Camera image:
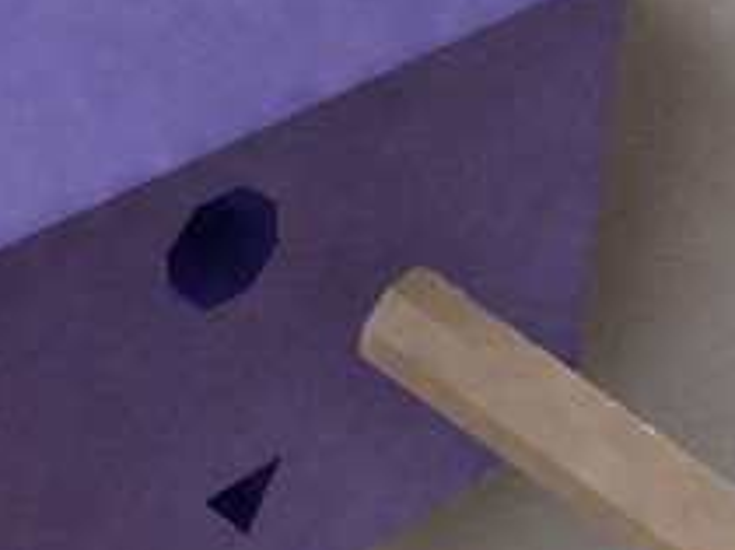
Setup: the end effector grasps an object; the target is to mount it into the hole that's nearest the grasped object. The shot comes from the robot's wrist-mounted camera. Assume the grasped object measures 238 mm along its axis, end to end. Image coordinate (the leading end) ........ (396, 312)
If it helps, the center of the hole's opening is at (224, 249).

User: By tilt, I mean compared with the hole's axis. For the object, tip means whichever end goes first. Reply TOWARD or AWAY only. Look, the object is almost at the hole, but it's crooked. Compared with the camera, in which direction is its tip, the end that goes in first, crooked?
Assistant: TOWARD
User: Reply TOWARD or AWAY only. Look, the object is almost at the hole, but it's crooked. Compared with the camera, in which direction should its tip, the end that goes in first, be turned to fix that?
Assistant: AWAY
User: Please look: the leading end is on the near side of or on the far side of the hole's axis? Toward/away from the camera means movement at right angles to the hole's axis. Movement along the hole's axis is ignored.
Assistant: near side
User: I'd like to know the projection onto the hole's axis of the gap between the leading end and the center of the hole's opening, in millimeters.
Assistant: 14 mm
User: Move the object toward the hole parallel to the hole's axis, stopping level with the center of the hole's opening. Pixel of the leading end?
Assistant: (234, 191)
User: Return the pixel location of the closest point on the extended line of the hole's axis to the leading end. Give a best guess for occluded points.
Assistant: (382, 369)
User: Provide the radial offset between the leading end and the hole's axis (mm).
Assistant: 4 mm
